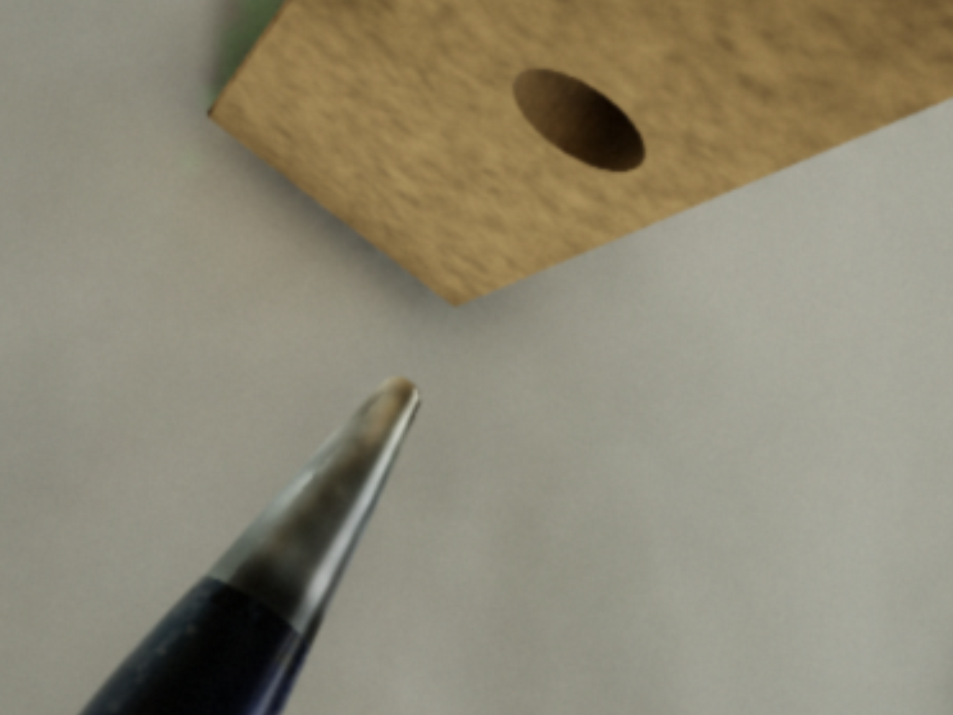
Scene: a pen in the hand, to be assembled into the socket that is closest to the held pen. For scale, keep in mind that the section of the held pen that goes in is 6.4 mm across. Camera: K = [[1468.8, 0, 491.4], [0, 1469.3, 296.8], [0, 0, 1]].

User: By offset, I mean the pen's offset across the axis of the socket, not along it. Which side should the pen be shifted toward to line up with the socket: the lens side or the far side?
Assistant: the far side

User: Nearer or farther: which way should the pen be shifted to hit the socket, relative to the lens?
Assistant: Farther

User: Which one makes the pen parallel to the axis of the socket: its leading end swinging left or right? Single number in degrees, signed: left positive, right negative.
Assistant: 0

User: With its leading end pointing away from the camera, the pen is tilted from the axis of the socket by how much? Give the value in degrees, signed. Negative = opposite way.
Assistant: 7

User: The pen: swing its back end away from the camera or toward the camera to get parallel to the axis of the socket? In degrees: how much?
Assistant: away, 7°
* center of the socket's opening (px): (578, 121)
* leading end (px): (406, 385)
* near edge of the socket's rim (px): (598, 90)
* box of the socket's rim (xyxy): [512, 68, 644, 171]
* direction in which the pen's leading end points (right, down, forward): [0.49, -0.75, 0.44]
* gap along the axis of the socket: 25.8 mm
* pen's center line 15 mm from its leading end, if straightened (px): (285, 567)
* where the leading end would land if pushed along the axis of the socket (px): (590, 111)
